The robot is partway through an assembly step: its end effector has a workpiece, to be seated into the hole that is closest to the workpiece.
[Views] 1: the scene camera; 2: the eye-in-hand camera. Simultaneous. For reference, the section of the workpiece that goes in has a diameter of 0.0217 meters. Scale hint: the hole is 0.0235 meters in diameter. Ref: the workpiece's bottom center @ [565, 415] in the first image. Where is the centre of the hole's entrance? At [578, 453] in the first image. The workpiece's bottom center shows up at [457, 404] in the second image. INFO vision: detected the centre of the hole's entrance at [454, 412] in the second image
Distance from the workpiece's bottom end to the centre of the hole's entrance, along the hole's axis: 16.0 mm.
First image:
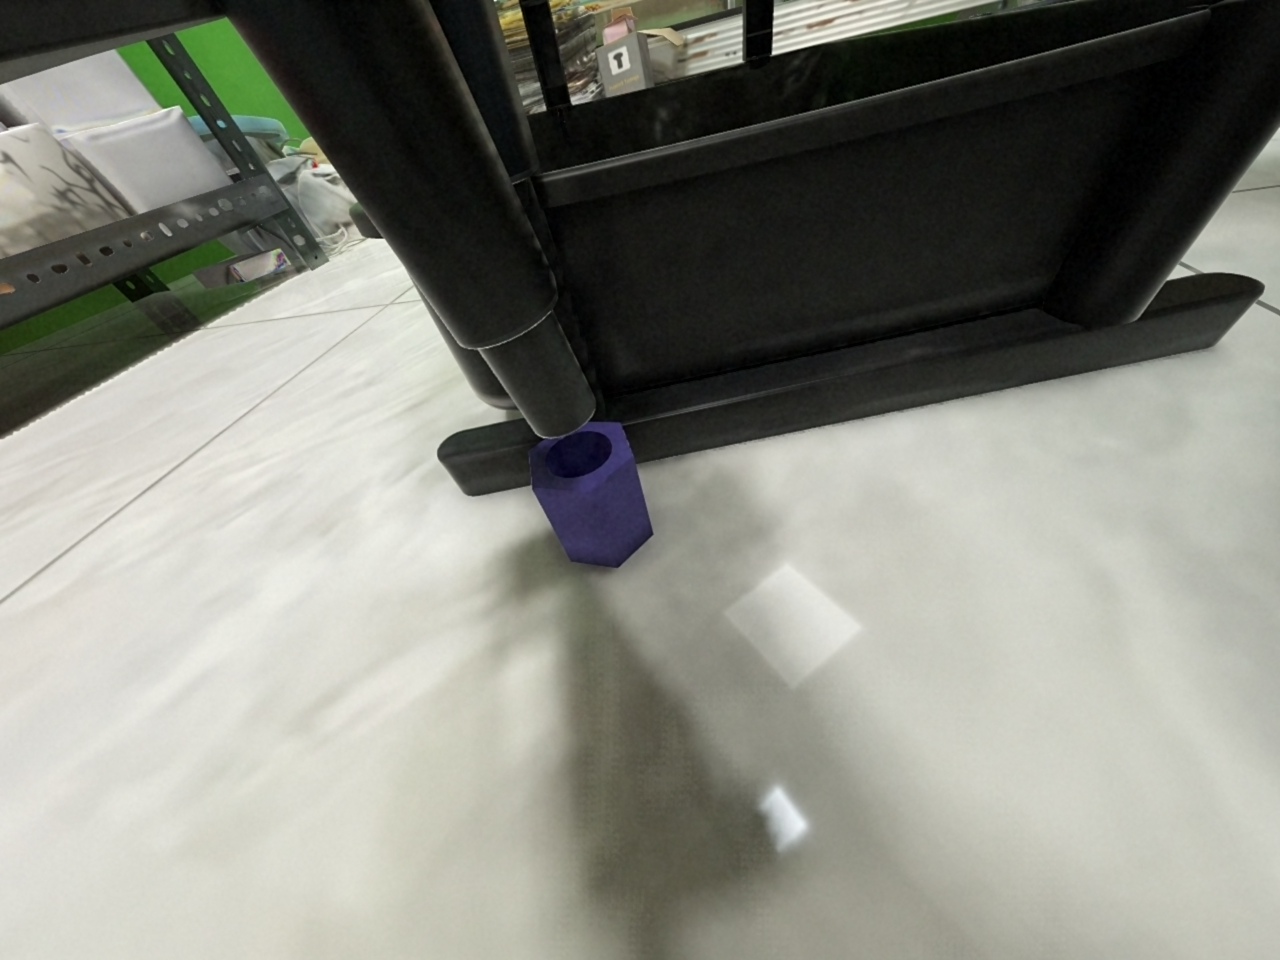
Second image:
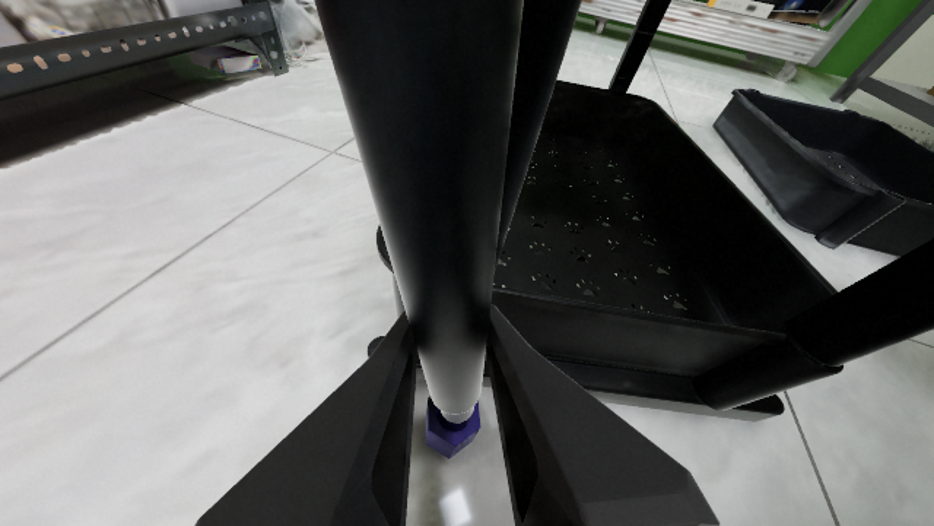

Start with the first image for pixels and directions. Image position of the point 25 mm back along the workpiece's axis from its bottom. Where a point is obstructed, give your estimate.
[525, 346]

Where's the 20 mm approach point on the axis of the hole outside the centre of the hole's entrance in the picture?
[560, 405]

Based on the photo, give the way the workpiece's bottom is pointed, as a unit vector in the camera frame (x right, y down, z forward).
[0.30, 0.63, 0.71]

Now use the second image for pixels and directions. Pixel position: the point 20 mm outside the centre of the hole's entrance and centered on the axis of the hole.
[457, 402]

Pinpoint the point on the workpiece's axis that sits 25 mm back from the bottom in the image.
[456, 391]

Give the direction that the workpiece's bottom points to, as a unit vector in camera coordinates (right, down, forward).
[0.00, 0.65, 0.76]

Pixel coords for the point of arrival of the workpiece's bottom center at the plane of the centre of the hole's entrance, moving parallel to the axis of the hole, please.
[454, 412]

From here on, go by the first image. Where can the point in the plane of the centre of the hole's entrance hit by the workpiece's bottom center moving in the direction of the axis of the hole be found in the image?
[579, 452]

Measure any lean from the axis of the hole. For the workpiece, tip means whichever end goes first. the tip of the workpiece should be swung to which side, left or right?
left

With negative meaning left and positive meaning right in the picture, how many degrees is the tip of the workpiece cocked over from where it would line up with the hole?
8°

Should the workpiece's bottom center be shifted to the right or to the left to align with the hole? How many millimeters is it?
0.3 mm left
